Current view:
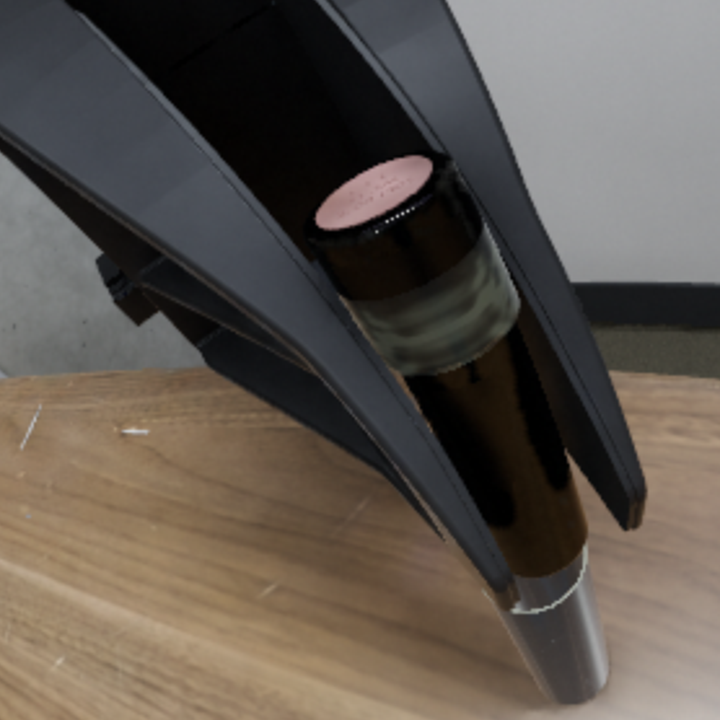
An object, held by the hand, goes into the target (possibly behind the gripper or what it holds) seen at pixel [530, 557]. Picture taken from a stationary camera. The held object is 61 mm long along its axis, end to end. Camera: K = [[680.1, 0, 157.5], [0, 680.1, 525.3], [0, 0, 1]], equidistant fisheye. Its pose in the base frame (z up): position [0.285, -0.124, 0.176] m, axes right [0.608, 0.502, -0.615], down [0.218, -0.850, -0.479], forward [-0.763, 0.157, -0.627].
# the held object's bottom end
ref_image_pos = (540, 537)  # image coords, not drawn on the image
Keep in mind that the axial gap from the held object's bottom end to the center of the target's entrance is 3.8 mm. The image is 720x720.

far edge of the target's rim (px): (513, 514)
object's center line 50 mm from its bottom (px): (417, 268)
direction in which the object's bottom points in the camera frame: [0.61, 0.61, 0.51]
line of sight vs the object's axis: 39.8°
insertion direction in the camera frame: [0.61, 0.48, 0.63]
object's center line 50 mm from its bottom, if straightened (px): (438, 306)
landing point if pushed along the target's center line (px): (544, 548)

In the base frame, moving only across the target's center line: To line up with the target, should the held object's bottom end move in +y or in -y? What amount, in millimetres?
-y, 2 mm

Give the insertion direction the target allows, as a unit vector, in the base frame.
[0.00, 0.00, -1.00]

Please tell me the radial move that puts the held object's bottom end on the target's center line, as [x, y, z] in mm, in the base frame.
[-1.7, -2.2, 0.0]

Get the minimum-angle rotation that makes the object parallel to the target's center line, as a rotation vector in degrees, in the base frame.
[7, 6, 0]

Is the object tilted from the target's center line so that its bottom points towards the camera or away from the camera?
towards

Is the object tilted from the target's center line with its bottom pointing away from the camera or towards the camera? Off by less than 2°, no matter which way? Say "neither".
towards
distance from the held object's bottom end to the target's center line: 3 mm
